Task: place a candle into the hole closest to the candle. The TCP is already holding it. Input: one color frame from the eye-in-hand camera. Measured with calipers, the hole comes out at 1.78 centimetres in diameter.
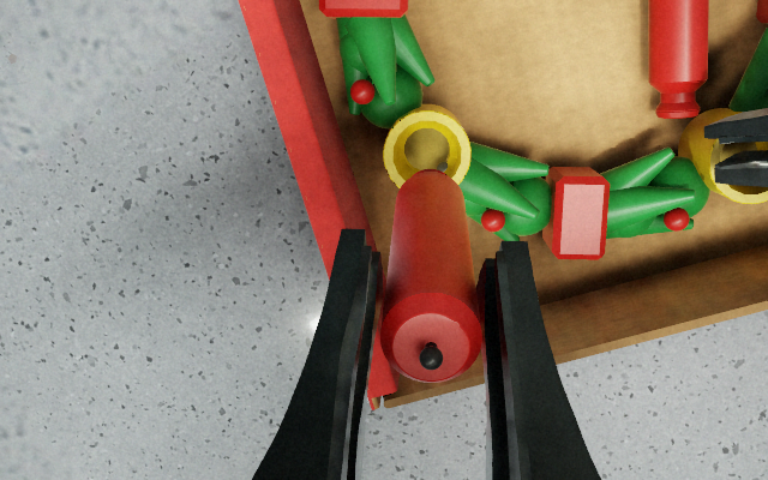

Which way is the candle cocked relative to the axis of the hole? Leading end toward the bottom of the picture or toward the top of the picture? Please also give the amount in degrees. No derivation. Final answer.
8° up
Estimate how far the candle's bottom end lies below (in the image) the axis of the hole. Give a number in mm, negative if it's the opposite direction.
+5.7
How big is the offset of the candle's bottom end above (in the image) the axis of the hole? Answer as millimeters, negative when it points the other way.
-5.7
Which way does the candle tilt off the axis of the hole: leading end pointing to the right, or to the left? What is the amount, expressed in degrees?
0°
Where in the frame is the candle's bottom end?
(429, 191)
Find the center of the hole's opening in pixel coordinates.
(427, 154)
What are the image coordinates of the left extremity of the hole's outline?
(392, 154)
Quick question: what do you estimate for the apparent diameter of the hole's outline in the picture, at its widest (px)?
68
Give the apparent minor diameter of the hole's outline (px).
67
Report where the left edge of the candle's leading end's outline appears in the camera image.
(405, 190)
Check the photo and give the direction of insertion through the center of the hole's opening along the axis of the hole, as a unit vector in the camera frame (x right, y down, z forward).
[0.04, -0.23, 0.97]
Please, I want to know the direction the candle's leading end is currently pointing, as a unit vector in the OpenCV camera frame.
[0.05, -0.36, 0.93]
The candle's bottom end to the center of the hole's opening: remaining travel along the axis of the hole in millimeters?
Hard to tell from nearly end-on: about 13 to 37 mm. A side view would settle it.
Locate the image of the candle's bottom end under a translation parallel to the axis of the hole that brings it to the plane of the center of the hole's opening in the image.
(428, 175)
